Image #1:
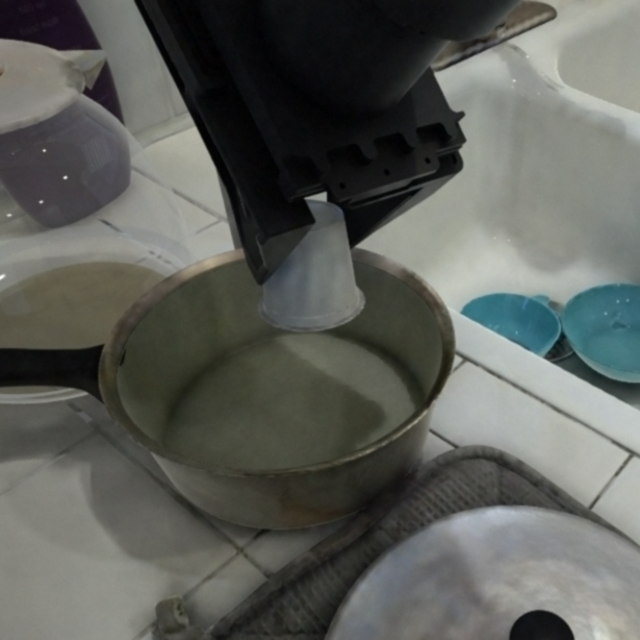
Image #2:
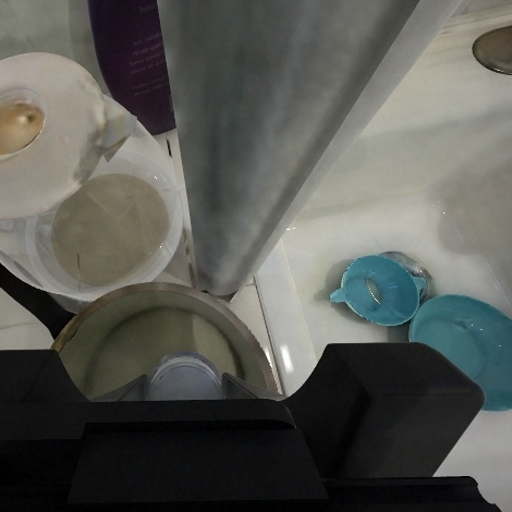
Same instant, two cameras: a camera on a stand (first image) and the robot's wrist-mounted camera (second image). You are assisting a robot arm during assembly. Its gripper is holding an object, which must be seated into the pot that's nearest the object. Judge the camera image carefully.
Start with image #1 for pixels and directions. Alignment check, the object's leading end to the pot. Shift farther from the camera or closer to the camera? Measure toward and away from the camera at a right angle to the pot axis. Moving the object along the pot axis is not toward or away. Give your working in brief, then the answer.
Image #1: leading end at [312, 303], pot at [284, 339]
Image #2: leading end at [184, 394], pot at [150, 407]
Let g be the gap along the axis, d the offset away from image #1's camera, and s the offset to the right in image #1
s ≈ 16.2 mm
In image #1 it looks 15.1 mm out along the axis: 0.76 g + 0.65 d - 0.02 s = 15.1
In image #2 it looks -18.2 mm out along the axis: 0.3 g - 0.93 d - 0.18 s = -18.2
Solving: g = 4.9 mm, d = 18.0 mm
=> Closer
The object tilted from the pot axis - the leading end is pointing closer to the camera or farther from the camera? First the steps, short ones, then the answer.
Leading end at [312, 303]
30 mm back along its center line: [304, 247]
If it were straight, that would be at [304, 252]
The difference has a component of 5.3 px farther from the camera
At about 1.25 px/mm, that's 5.3 / 1.25 = 4.2 mm
Its tail end leans asin(4.2 / 30) = 8° that way, so its leading end points closer to the camera
=> Closer
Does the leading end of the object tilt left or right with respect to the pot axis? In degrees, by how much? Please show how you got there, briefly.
Leading end at [312, 303]
30 mm back along its center line: [304, 247]
If it were straight, that would be at [304, 252]
The difference has a component of 1.3 px right
At about 2.2 px/mm, that's 1.3 / 2.2 = 0.6 mm
Its tail end leans asin(0.6 / 30) = 1° that way, so its leading end points left
=> Left, 1°
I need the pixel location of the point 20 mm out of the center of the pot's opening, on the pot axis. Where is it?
[277, 306]
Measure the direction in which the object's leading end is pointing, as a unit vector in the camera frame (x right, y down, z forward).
[-0.02, 0.78, 0.62]
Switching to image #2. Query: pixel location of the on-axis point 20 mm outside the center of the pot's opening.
[143, 416]
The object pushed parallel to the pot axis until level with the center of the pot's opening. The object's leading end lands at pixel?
[185, 393]
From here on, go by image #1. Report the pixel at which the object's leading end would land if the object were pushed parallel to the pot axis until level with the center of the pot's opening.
[313, 311]
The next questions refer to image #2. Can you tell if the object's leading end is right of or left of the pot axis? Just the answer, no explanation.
Right
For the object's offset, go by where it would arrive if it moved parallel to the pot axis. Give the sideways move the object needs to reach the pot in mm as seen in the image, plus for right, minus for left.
-22.5 mm
